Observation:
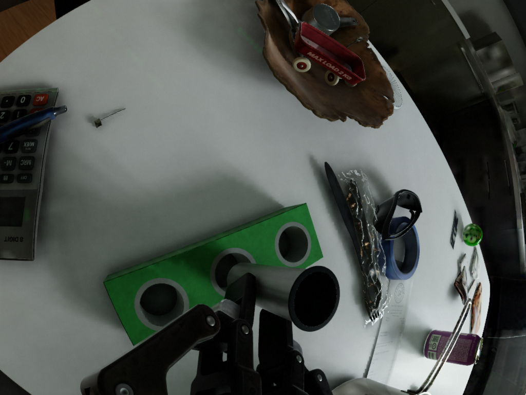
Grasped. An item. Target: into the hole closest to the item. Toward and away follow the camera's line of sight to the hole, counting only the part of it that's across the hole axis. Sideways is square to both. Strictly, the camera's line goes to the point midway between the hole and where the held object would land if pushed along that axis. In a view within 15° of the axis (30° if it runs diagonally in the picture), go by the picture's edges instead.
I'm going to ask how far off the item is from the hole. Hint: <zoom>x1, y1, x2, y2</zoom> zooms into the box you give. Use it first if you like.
<zoom>220, 220, 380, 380</zoom>
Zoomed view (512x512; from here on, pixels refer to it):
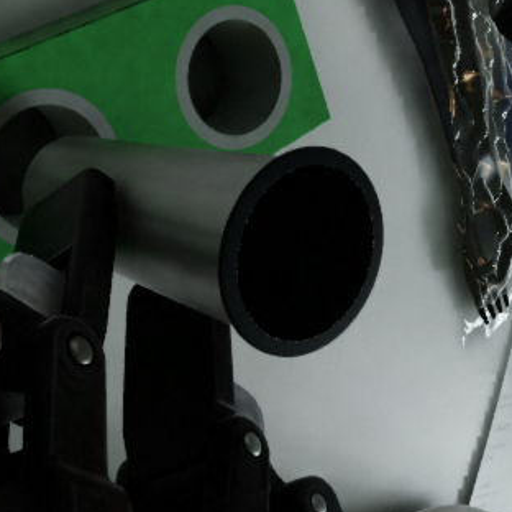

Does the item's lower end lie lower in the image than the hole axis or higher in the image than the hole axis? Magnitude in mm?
Lower, 2.8 mm

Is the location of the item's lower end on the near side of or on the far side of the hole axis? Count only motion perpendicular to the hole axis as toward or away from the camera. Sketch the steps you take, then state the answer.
Leading end at (74,190), hole at (47,170)
Gap along the axis ≈ 4.3 mm
Pushed straight in, it lands at (66,188)
Its miss has a component of 23.1 px to the far side
Scale that way ≈ 3.81 px/mm
Offset = 23.1 / 3.81 = 6.1 mm
So: Far side

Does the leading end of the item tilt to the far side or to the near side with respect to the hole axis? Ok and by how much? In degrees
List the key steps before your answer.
If it were straight, the item would be seen about 26° from end-on
It's seen about 26° from end-on
Its tail end leans 26 - 26 = 0°
So: 0°

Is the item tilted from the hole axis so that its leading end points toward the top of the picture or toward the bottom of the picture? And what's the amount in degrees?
0°
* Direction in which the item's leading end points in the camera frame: [-0.50, 0.16, 0.85]
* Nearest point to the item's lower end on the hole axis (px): (55,172)
